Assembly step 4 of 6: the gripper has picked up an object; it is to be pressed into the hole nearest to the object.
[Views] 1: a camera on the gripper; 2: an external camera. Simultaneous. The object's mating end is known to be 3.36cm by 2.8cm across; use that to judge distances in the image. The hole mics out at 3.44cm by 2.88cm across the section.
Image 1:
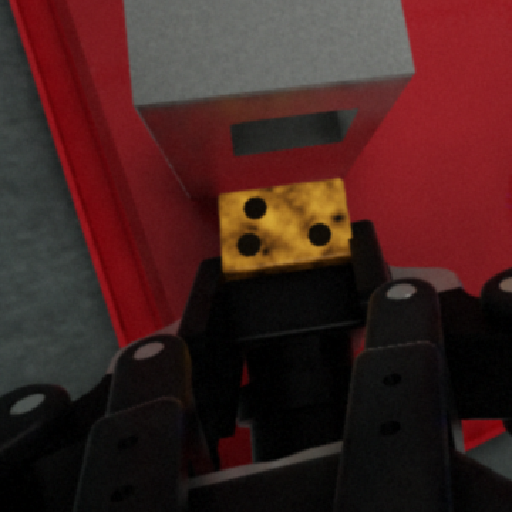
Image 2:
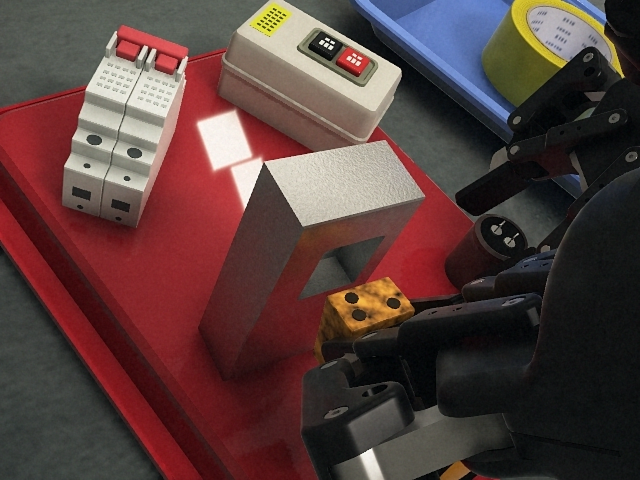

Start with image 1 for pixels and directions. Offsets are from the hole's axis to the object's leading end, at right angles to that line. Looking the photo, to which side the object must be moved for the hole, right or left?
Right
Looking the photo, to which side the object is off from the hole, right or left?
Left
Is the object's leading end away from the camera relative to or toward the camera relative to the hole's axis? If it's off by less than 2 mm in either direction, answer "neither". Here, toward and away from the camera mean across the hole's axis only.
away
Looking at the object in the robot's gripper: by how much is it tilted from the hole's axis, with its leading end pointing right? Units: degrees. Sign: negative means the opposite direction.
1
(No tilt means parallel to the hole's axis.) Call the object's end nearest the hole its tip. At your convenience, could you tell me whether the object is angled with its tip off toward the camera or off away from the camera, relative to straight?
Away
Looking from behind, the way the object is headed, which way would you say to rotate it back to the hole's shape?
Clockwise.
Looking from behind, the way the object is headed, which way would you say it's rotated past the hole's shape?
Counterclockwise.
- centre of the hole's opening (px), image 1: (292, 133)
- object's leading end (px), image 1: (284, 210)
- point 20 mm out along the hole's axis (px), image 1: (304, 215)
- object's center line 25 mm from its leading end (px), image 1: (296, 314)
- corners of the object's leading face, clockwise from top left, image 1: (216, 192), (343, 175), (340, 225), (233, 240)
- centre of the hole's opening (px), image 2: (340, 268)
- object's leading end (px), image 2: (349, 315)
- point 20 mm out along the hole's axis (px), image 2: (366, 310)
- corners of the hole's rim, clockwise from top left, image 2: (325, 251), (386, 234), (353, 282), (296, 300)
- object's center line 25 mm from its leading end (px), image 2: (386, 363)
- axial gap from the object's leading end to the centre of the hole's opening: 17.5 mm
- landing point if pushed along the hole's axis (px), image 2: (327, 278)
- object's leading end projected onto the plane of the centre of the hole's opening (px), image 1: (274, 141)
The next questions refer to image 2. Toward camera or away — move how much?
1.9 mm toward the camera.
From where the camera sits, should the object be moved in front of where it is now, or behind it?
in front
